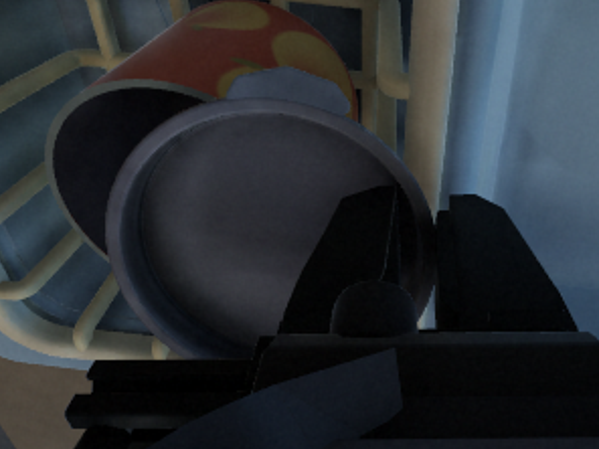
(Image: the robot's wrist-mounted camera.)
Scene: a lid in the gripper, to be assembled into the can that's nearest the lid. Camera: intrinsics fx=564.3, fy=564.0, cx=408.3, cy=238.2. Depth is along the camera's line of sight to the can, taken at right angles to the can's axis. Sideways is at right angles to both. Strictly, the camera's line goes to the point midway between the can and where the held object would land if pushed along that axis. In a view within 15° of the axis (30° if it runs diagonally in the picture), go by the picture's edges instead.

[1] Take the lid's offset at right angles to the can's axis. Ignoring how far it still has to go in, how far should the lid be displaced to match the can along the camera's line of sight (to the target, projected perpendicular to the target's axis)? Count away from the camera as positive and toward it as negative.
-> +14.7 mm
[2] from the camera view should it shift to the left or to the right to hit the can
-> to the left
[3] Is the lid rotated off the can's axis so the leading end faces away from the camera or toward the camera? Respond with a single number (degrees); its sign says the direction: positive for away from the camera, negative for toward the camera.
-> 15
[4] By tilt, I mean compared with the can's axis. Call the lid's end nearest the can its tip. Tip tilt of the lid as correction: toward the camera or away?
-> As correction, the tip should be tilted 15° toward the camera.
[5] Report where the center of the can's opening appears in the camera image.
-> [185, 208]
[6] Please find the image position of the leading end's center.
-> [282, 241]
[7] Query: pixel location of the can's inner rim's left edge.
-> [54, 140]
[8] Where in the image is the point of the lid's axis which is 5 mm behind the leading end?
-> [278, 252]
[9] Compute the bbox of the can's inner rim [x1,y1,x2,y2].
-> [54, 85, 312, 300]
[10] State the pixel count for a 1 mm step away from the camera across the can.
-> 3.1
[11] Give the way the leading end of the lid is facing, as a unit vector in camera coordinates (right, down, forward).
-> [-0.03, -0.44, 0.90]
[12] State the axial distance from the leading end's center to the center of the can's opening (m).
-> 0.0098 m
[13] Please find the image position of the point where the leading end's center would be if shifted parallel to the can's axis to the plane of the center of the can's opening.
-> [294, 214]
